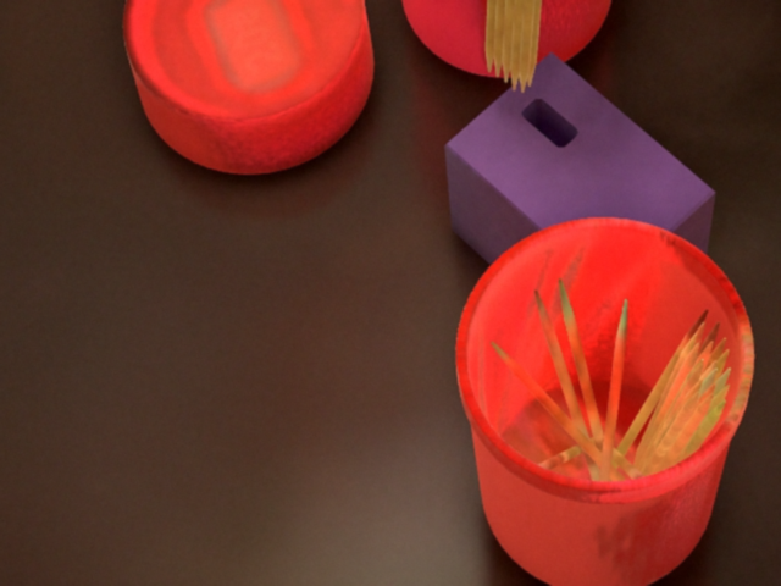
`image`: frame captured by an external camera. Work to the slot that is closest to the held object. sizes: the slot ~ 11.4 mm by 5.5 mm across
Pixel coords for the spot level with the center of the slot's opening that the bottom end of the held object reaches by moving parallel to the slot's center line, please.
[509, 105]

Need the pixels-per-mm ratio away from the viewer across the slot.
4.6

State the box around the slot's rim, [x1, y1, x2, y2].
[518, 95, 581, 150]

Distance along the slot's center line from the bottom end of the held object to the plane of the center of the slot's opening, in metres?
0.0097 m

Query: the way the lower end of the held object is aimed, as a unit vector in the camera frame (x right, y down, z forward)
[0.01, 0.46, 0.89]

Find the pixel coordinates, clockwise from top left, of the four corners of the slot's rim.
[518, 113], [538, 95], [581, 132], [561, 150]

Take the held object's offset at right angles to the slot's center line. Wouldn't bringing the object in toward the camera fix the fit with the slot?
Yes

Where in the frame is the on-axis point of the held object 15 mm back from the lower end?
[511, 36]

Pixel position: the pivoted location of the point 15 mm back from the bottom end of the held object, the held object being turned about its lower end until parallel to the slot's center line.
[507, 40]

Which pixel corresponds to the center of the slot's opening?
[549, 122]

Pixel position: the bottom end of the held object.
[508, 80]

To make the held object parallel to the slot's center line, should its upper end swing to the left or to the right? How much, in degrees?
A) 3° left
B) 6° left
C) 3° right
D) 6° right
A

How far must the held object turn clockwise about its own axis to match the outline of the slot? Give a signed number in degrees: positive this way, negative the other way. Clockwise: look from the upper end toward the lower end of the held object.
6

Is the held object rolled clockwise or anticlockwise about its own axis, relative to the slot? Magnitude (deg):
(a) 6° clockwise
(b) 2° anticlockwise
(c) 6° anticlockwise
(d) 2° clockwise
c

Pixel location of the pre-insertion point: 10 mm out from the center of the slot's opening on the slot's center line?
[549, 97]

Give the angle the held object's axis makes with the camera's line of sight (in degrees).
32°

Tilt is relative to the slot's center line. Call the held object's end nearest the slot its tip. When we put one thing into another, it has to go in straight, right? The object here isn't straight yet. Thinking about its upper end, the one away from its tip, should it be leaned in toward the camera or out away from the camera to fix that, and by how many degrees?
In toward the camera, 3 degrees.

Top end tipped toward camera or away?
away

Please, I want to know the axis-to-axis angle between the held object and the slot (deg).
4°
